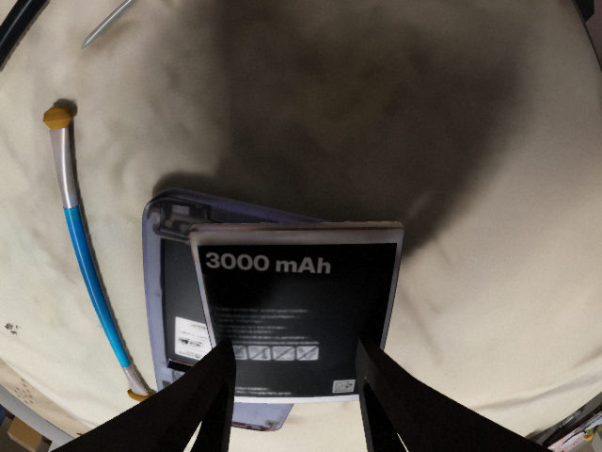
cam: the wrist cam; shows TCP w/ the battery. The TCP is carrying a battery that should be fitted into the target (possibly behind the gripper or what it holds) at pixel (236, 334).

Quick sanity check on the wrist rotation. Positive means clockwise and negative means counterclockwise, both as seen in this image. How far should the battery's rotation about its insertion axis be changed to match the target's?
15°
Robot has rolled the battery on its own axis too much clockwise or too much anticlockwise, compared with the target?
anticlockwise
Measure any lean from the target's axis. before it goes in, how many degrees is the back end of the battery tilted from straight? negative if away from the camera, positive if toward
+6°
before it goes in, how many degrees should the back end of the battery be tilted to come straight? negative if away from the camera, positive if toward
-6°
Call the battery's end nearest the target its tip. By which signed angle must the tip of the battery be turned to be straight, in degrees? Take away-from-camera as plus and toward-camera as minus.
-6°
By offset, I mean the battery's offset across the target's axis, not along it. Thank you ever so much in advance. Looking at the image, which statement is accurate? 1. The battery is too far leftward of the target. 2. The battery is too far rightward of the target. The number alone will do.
2
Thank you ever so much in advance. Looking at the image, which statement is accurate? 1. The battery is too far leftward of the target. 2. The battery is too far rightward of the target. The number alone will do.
2
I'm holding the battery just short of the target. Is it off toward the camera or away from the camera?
It's off toward the camera.
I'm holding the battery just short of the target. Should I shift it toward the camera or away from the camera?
I should shift it away from the camera.
